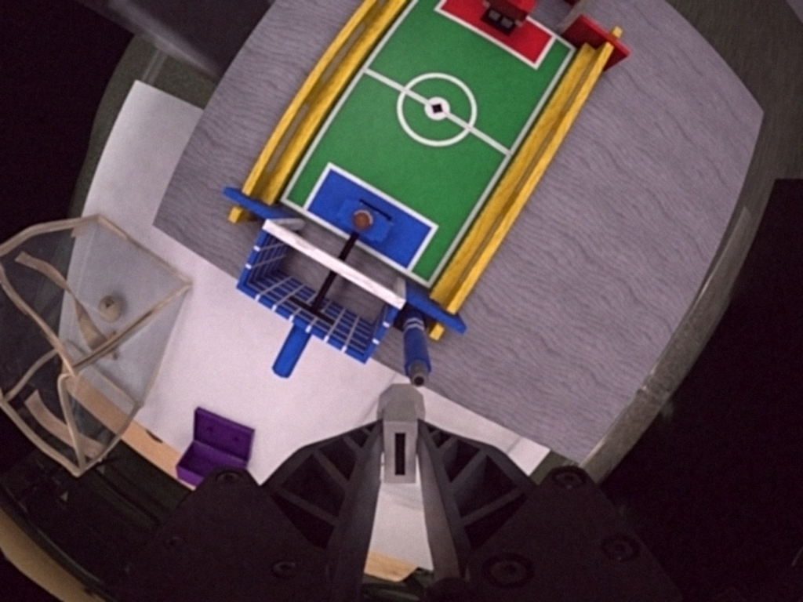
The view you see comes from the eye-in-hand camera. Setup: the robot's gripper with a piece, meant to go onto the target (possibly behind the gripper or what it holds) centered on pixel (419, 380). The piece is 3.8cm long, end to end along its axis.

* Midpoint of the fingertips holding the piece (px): (400, 424)
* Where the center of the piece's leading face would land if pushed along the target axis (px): (401, 381)

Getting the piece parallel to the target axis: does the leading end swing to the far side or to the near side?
Near side

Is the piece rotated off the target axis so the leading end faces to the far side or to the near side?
Far side
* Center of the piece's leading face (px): (401, 403)
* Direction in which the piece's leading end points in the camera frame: [0.01, -0.11, 0.99]
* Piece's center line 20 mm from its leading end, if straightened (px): (401, 432)
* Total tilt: 7 degrees
